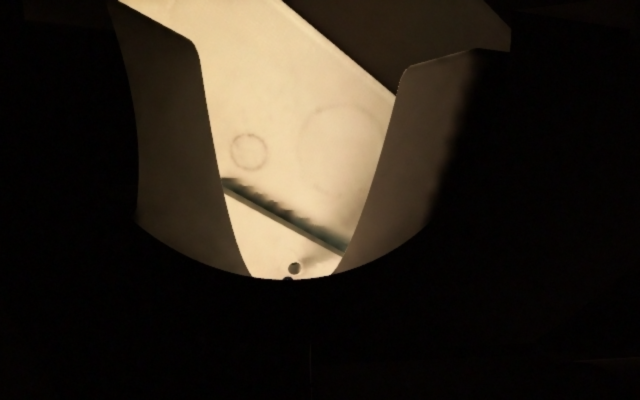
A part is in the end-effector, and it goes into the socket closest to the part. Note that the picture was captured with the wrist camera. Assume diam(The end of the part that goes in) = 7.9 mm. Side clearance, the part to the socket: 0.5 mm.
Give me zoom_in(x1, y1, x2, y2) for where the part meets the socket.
zoom_in(240, 210, 340, 310)
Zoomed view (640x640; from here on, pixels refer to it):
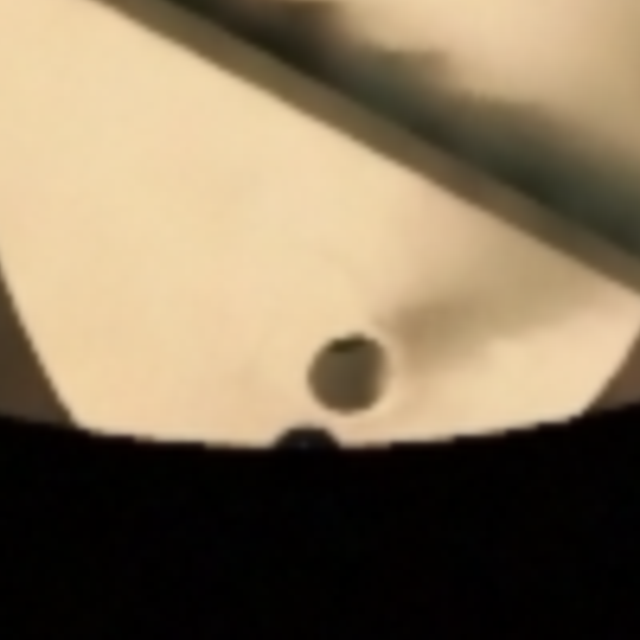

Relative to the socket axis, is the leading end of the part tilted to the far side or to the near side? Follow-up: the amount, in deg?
Unclear from this view: probably between 2° to the near side and 38° to the far side. A closer look or another angle would help.

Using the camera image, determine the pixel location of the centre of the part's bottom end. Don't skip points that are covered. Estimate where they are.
(304,465)

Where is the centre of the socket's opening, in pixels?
(351,375)

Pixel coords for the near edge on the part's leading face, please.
(299,422)

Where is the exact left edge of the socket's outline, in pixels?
(308,382)

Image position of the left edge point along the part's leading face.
(261,472)

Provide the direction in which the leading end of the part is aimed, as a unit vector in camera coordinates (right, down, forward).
[-0.16, 0.01, 0.99]

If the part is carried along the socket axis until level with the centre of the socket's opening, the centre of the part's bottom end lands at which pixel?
(297,384)
